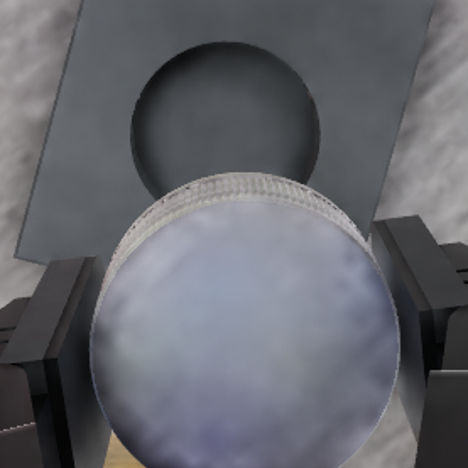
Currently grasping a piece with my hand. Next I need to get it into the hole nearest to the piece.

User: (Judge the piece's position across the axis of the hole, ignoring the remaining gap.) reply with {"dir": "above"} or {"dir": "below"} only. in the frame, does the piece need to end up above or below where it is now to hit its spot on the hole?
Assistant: {"dir": "above"}
